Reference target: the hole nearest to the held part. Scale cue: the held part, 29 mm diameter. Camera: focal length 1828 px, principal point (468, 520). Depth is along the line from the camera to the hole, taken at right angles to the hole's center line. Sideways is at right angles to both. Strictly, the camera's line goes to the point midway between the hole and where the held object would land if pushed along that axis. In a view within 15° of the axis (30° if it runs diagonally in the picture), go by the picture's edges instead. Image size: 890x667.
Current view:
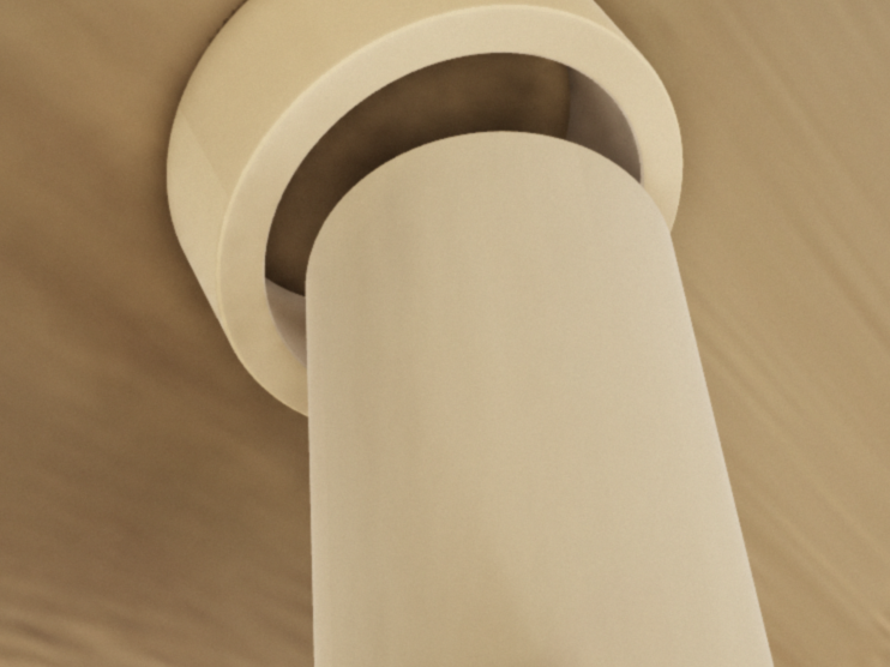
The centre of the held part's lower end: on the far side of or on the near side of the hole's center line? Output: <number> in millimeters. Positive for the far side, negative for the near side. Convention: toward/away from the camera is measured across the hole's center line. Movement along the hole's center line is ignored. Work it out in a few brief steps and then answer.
Leading end at (490, 284), hole at (459, 238)
Gap along the axis ≈ 6.5 mm
Pushed straight in, it lands at (459, 238)
Its miss has a component of 0.0 px to the near side
Scale that way ≈ 9.31 px/mm
Offset = 0.0 / 9.31 = 0.0 mm
So: 0.0
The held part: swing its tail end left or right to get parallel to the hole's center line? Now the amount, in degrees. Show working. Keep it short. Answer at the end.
Leading end at (490, 284)
30 mm back along its center line: (527, 567)
If it were straight, that would be at (661, 535)
The difference has a component of 128.0 px left
At about 14.77 px/mm, that's 128.0 / 14.77 = 8.7 mm
Its tail end leans asin(8.7 / 30) = 17° that way, so its leading end points right
So: right, 17°
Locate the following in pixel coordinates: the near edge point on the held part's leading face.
(406, 149)
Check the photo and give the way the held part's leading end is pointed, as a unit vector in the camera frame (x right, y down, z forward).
[-0.07, -0.72, 0.69]
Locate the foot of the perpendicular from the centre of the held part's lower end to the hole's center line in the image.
(490, 284)
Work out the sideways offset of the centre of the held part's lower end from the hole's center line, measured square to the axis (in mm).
0.0 mm
